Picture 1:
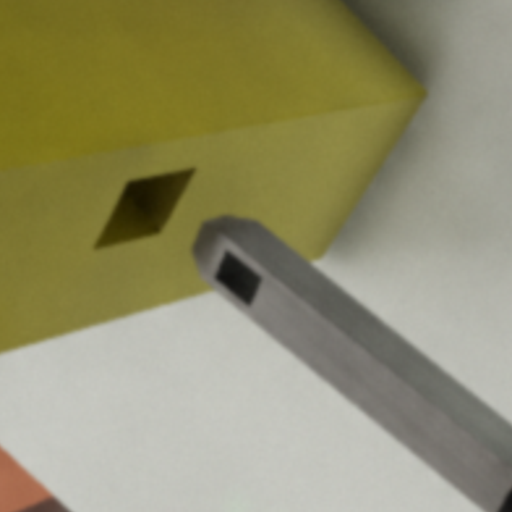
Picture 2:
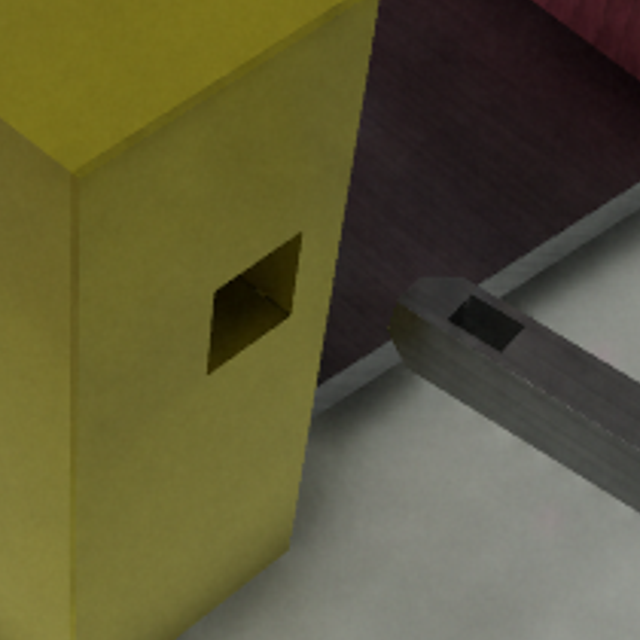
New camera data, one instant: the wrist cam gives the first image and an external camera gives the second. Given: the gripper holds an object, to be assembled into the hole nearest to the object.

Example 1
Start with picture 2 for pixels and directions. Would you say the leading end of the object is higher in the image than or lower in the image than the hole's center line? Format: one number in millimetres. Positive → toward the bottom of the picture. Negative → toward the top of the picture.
-9.5

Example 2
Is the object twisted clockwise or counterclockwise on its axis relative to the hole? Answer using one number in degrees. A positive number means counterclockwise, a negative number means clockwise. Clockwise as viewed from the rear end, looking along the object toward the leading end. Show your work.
Across its leading end, its midline runs from [388, 319] to [418, 288]
Matched to the hole, that would run from [387, 320] to [419, 287]
So it's rolled about 2° clockwise
Final answer: -2

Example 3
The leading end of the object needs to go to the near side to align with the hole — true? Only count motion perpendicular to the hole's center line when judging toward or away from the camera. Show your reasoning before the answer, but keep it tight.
Picture 2: leading end at [403, 303], hole at [254, 304]
Picture 1: leading end at [207, 232], hole at [145, 208]
Let g be the gap along the axis, d the offset away from picture 2's camera, and s the offset downward in picture 2
s ≈ -9.5 mm
In picture 2 it looks 12.6 mm out along the axis: 0.9 g + 0.44 d + 0.01 s = 12.6
In picture 1 it looks 4.3 mm across the axis (right is positive): 0.98 d - 0.21 s = 4.3
Solving: g = 13.0 mm, d = 2.4 mm
Final answer: yes

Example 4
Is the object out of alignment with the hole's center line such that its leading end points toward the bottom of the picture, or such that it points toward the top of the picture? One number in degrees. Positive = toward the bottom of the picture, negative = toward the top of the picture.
5

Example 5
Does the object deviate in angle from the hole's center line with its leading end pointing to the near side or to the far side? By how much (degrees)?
near side, 8°

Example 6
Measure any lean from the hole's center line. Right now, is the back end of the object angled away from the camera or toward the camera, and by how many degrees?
Away from the camera, 8 degrees
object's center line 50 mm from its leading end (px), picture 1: [485, 457]
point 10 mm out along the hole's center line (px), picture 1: [188, 257]
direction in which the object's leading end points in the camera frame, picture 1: [-0.76, -0.61, 0.24]
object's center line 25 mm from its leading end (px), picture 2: [605, 427]
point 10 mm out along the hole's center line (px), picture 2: [320, 355]
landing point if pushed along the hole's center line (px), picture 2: [315, 238]
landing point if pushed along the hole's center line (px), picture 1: [149, 166]

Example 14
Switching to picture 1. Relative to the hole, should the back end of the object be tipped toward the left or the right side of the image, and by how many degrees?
Toward the left side, 9 degrees

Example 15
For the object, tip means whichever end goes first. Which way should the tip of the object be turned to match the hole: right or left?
Right
